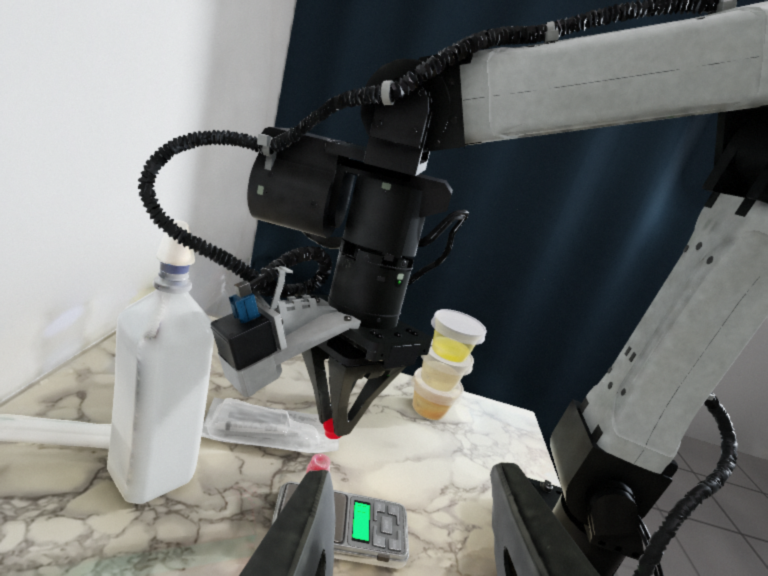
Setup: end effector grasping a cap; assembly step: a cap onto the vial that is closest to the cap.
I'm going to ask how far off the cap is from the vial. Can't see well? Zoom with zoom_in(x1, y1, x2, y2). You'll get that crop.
zoom_in(280, 390, 380, 490)
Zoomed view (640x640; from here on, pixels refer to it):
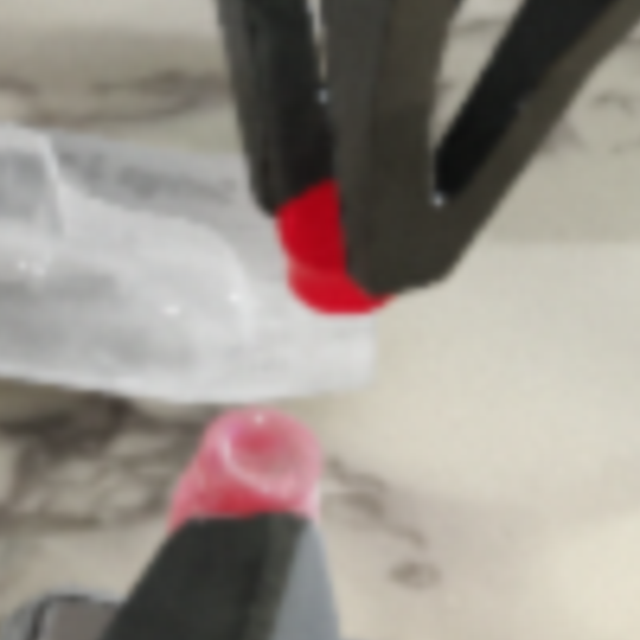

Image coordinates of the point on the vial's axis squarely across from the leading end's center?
[297, 329]

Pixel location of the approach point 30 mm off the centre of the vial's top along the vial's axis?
[316, 263]

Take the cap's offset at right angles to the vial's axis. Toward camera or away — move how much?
12.8 mm toward the camera.

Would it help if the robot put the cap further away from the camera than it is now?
No

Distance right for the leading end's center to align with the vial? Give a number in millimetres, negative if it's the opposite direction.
-4.3

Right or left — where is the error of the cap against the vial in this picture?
Right

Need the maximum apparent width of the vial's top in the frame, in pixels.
122 px

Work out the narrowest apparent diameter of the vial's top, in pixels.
88 px

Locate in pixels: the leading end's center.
[348, 273]

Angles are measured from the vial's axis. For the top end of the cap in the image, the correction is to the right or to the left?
right

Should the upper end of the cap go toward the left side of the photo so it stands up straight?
No

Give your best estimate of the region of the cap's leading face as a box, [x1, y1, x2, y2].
[286, 232, 409, 317]

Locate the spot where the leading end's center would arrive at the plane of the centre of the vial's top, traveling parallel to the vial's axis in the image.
[314, 389]

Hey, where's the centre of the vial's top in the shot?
[263, 448]
